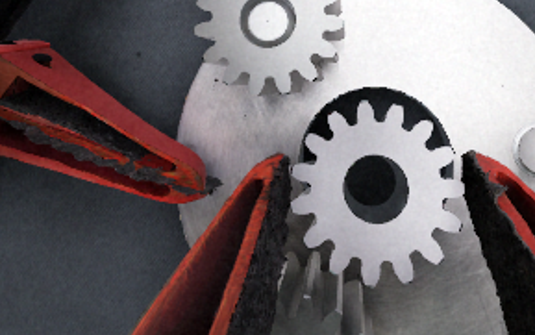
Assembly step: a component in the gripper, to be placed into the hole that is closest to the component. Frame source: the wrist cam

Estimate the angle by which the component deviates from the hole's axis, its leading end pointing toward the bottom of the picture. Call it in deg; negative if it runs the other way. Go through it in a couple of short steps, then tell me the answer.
Leading end at (370, 179)
20 mm back along its center line: (374, 186)
If it were straight, that would be at (376, 201)
The difference has a component of 14.6 px toward the top of the picture
At about 4.05 px/mm, that's 14.6 / 4.05 = 3.6 mm
Its back end leans asin(3.6 / 20) = 10° that way, so its leading end points toward the bottom of the picture
=> 10
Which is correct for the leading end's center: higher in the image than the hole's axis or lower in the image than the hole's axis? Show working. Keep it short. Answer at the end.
Leading end at (370, 179), hole at (375, 163)
Gap along the axis ≈ 8.4 mm
Pushed straight in, it lands at (369, 172)
Its miss has a component of 9.2 px toward the bottom of the picture
Scale that way ≈ 3.07 px/mm
Offset = 9.2 / 3.07 = 3.0 mm
=> lower
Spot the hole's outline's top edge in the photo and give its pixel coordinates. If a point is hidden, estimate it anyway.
(374, 87)
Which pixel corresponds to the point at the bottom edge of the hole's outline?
(376, 243)
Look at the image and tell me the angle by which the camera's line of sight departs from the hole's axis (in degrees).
13 degrees
